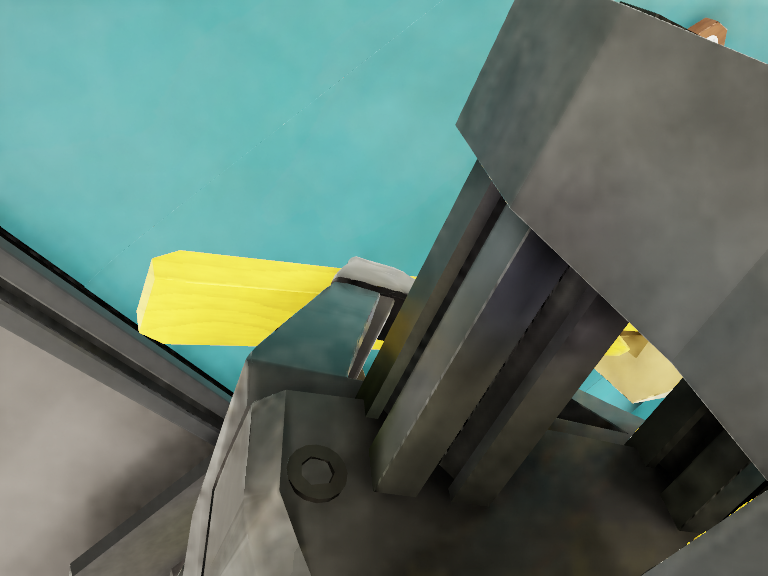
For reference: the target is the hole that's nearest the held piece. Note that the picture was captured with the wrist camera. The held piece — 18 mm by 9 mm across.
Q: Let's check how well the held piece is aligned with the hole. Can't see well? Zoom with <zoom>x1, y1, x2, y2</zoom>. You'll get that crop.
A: <zoom>578, 240, 768, 430</zoom>
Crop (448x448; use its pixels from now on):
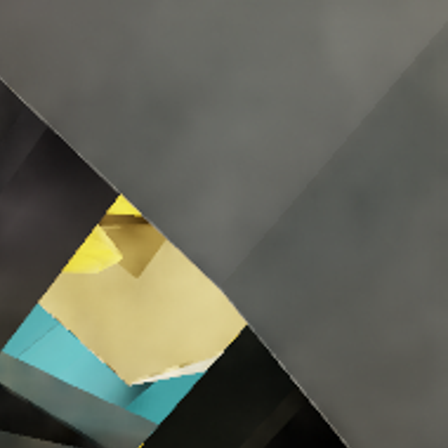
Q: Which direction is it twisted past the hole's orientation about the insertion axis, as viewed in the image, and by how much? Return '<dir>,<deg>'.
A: clockwise,10
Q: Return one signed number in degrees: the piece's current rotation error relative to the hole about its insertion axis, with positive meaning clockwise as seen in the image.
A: 10
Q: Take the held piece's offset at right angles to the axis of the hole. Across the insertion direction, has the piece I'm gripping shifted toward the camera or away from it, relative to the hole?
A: It has shifted toward the camera.
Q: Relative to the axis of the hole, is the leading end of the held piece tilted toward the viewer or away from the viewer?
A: toward
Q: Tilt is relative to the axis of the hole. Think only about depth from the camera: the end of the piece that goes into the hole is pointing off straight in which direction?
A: Toward the camera
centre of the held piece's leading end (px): (139, 211)
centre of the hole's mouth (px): (144, 200)
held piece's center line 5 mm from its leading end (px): (118, 209)
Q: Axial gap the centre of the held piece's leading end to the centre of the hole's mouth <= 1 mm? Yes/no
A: no
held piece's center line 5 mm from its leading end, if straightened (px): (121, 212)
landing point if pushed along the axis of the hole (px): (197, 209)
